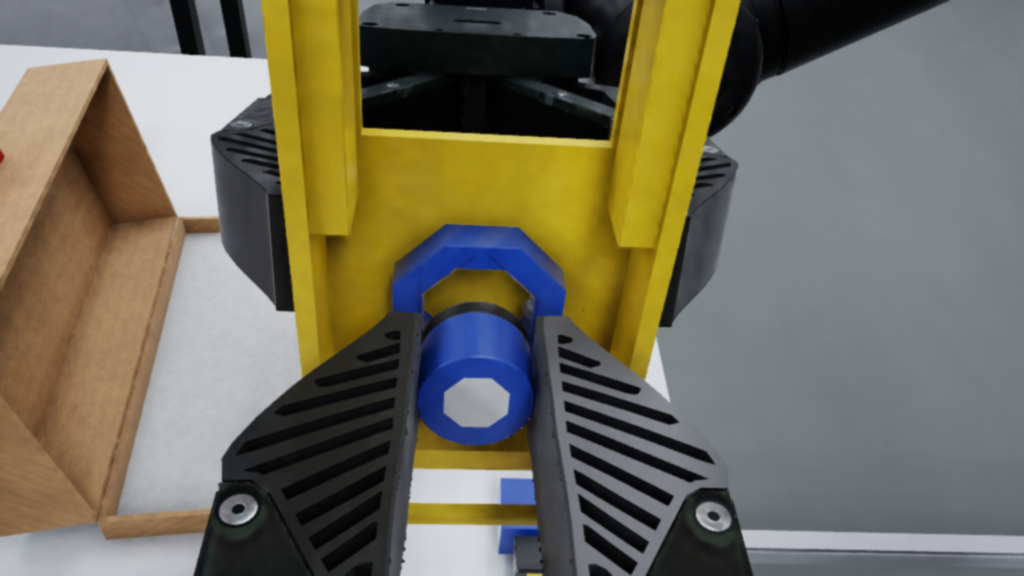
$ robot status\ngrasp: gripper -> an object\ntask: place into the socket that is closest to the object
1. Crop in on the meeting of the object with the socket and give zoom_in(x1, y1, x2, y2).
zoom_in(380, 250, 600, 470)
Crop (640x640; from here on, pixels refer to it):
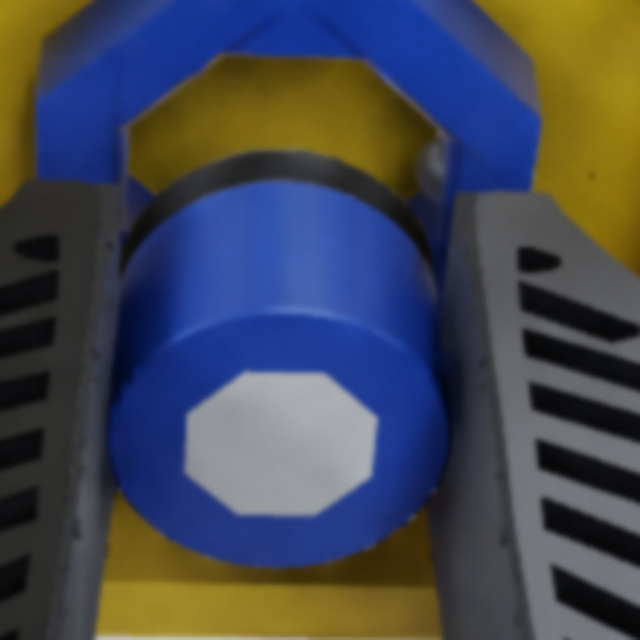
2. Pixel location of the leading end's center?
(275, 259)
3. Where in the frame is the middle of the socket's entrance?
(283, 194)
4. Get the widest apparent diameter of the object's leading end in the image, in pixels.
297 px
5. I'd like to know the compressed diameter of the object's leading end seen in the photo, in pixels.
235 px
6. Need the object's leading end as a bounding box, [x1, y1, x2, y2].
[127, 137, 423, 373]
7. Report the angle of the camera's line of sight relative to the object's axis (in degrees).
37°
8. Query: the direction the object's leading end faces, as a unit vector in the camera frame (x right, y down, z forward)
[-0.05, -0.55, 0.83]
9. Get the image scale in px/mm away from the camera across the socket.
10.6
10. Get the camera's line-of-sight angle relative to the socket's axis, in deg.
40°
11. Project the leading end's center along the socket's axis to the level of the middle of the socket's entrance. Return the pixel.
(274, 198)
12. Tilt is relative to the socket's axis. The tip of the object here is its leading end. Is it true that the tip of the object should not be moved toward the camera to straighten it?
No
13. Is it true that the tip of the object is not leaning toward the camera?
Yes
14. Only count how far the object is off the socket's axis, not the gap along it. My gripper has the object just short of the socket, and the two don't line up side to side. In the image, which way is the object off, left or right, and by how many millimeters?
Left, 1 mm
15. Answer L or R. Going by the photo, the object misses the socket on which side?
L
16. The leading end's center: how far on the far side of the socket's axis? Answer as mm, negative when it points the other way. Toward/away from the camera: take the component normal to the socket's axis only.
0
